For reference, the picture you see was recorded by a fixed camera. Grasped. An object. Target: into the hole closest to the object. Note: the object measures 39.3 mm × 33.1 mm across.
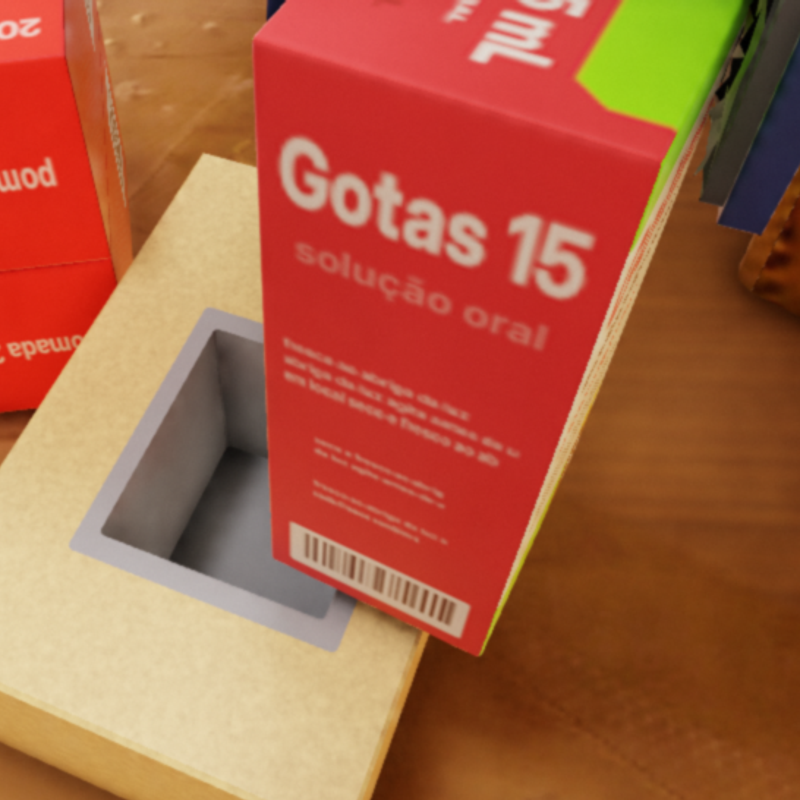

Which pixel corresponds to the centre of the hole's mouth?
[264, 460]
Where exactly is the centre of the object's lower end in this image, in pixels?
[426, 504]
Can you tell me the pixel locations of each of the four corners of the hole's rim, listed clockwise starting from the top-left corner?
[214, 328], [418, 393], [323, 620], [98, 533]
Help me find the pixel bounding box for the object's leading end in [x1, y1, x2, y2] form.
[270, 375, 574, 660]
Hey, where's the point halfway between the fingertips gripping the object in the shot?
[528, 101]
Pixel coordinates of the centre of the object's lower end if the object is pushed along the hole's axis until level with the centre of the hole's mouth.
[424, 511]
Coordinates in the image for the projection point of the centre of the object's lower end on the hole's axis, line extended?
[263, 453]
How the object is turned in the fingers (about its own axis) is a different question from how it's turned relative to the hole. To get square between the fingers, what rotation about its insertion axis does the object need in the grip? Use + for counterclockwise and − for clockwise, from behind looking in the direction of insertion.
6.3°
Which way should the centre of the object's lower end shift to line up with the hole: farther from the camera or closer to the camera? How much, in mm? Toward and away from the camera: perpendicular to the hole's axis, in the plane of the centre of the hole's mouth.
Farther, 7 mm
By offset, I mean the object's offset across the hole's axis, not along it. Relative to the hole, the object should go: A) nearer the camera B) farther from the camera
B
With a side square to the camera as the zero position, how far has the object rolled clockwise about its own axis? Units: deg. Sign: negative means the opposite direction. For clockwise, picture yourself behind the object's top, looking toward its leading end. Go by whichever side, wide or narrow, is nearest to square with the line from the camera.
14.1
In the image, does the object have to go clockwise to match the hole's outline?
No.
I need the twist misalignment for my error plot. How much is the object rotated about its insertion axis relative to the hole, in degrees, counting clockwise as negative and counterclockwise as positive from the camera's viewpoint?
-5.9°
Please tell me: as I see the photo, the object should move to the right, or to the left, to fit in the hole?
To the left
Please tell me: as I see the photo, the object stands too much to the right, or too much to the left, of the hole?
Too much to the right
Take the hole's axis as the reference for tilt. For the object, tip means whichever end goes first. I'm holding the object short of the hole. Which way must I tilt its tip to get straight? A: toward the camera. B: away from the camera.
B
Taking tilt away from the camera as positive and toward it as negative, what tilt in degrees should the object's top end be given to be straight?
-2.6°
